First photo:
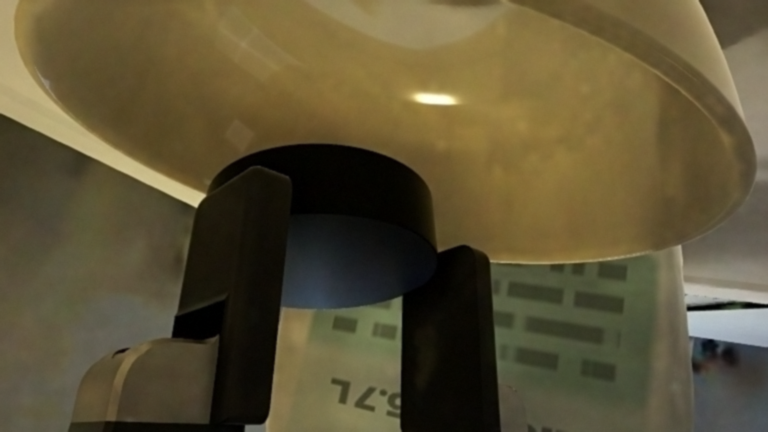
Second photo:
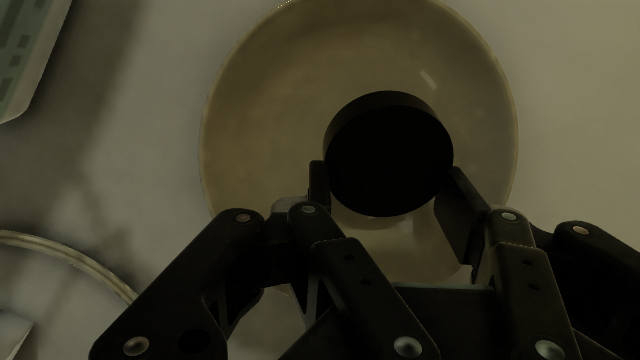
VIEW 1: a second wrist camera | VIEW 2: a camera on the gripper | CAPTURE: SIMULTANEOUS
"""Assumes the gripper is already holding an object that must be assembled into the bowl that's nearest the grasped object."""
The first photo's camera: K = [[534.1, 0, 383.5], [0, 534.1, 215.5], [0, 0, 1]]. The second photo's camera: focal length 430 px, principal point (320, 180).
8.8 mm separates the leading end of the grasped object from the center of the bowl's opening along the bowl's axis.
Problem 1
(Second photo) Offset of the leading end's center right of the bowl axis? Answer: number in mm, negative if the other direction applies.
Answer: +6.7
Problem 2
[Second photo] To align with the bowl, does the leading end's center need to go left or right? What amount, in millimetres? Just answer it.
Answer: left, 6.7 mm
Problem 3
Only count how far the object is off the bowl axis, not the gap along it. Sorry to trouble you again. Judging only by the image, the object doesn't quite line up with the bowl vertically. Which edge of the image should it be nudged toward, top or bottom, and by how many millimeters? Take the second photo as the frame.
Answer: Bottom, 6.0 mm
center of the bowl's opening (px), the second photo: (362, 158)
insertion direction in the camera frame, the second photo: [-0.06, -0.22, 0.97]
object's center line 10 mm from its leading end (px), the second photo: (386, 159)
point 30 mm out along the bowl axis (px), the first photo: (340, 312)
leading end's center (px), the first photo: (322, 209)
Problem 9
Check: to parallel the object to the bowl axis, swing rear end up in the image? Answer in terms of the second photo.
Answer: yes
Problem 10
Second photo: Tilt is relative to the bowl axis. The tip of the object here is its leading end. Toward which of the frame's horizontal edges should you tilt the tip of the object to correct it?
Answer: Toward the bottom edge
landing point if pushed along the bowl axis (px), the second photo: (378, 144)
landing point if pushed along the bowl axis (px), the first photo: (330, 172)
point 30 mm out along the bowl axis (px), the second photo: (375, 173)
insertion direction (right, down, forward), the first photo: [0.20, -0.95, 0.25]
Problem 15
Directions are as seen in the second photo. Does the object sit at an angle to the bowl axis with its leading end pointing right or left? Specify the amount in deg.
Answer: right, 1 deg
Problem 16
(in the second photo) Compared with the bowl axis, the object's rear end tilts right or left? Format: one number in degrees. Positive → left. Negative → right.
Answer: +1
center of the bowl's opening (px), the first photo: (370, 179)
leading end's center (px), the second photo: (382, 147)
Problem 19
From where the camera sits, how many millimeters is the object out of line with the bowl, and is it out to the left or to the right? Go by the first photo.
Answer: 8.9 mm, to the left
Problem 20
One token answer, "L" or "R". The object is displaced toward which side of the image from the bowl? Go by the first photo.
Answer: L
